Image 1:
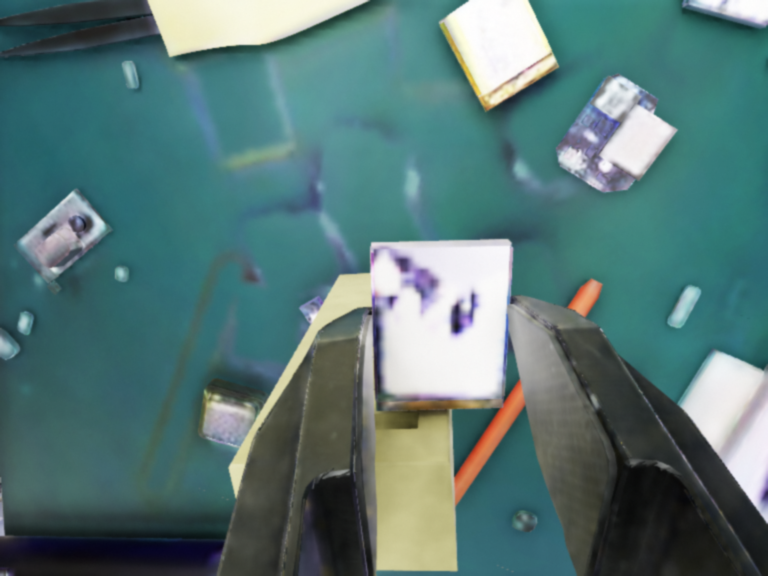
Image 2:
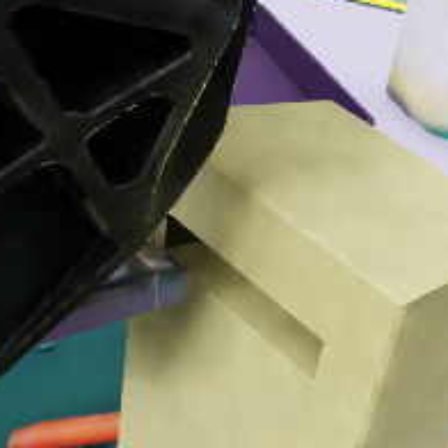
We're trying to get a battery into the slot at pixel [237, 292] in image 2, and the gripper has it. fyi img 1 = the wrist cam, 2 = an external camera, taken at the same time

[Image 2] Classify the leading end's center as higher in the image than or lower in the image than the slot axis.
Higher
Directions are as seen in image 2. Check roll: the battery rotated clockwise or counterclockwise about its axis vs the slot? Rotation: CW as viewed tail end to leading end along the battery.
Counterclockwise
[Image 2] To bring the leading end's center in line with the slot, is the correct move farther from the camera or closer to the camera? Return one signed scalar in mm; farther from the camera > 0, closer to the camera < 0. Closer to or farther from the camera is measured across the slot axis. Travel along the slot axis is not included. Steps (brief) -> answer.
Image 2: leading end at [129, 237], slot at [237, 292]
Image 1: leading end at [438, 405], slot at [351, 422]
Let g be the gap along the axis, d the offset away from image 2's camera, and s the offset downward in image 2
s ≈ -10.2 mm
In image 2 it looks 8.8 mm out along the axis: 0.88 g + 0.47 d + 0.03 s = 8.8
In image 1 it looks 19.1 mm across the axis (right is positive): 0.88 d - 0.47 s = 19.1
Solving: g = 1.7 mm, d = 16.3 mm
Final answer: -16.3
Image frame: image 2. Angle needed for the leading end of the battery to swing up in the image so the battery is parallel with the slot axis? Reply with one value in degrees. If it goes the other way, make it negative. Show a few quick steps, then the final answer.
Leading end at [129, 237]
10 mm back along its center line: [23, 259]
If it were straight, that would be at [26, 261]
The difference has a component of 2.7 px up in the image
At about 8.85 px/mm, that's 2.7 / 8.85 = 0.3 mm
Its tail end leans asin(0.3 / 10) = 2° that way, so its leading end points down in the image
Final answer: 2
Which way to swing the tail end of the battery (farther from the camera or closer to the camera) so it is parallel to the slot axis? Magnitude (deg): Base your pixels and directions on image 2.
Closer, 4 degrees
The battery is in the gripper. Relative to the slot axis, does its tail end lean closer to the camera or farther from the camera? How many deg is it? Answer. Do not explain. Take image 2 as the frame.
Farther, 4 degrees
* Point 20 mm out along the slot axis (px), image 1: [340, 338]
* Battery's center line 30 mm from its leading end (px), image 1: [440, 272]
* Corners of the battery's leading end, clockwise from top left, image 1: [375, 401], [498, 398], [503, 409], [375, 412]
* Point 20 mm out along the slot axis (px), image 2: [10, 372]
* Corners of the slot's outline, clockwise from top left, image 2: [167, 211], [324, 341], [314, 381], [163, 250]
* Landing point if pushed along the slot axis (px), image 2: [143, 234]
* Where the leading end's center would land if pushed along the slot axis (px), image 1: [438, 411]
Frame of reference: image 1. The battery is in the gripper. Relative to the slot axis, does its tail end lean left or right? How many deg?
Right, 4 degrees
